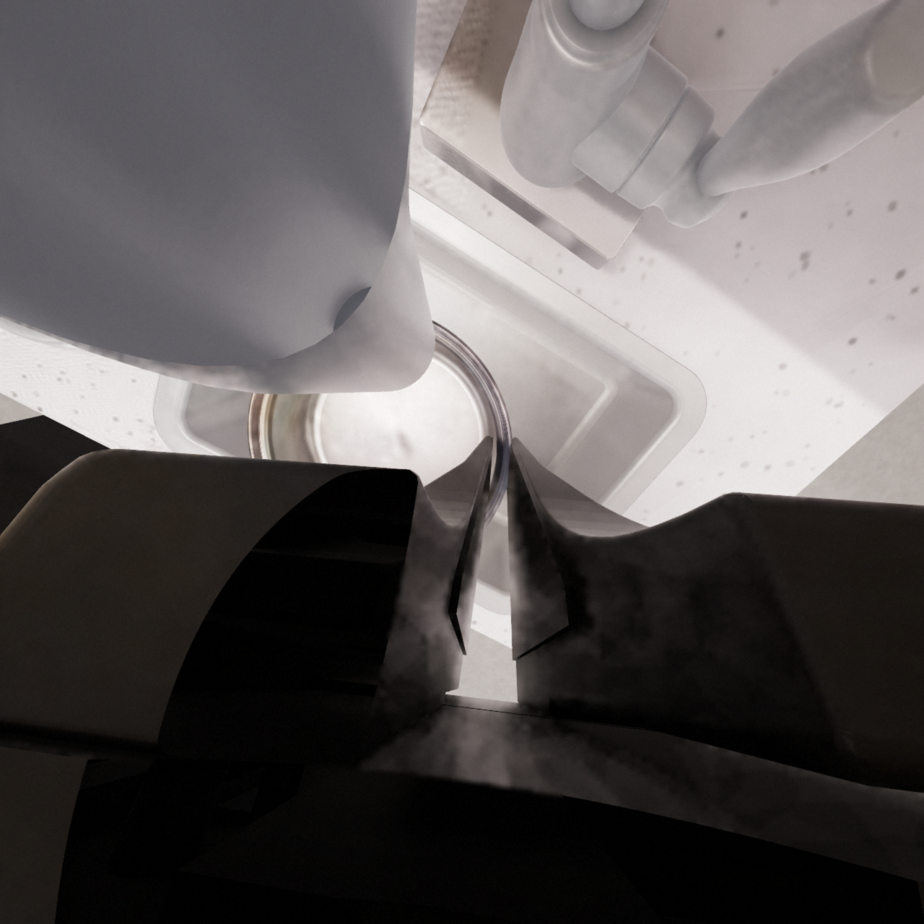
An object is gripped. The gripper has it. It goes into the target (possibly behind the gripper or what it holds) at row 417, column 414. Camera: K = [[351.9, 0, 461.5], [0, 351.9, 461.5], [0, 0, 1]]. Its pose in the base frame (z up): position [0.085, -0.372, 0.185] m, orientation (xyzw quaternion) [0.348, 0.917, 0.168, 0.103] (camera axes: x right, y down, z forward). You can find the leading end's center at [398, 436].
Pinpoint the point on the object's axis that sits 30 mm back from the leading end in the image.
[376, 450]

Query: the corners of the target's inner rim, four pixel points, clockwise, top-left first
[245, 115], [693, 401], [519, 605], [172, 431]

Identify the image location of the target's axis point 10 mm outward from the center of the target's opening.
[410, 422]

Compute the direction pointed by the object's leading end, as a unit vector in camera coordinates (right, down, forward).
[0.10, -0.24, 0.96]

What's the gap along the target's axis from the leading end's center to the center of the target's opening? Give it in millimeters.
35 mm

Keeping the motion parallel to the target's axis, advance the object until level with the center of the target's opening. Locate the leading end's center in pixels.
[413, 416]

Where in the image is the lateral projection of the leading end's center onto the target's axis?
[398, 437]

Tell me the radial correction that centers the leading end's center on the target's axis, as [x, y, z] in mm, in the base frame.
[0.4, 0.5, 0.0]

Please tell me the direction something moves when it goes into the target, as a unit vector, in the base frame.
[0.00, 0.00, -1.00]

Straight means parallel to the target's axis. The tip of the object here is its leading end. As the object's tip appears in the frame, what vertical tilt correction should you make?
Tip tilted up

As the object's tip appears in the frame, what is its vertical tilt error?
Tip tilted down

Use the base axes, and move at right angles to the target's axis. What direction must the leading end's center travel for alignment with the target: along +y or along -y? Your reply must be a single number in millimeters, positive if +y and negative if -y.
0
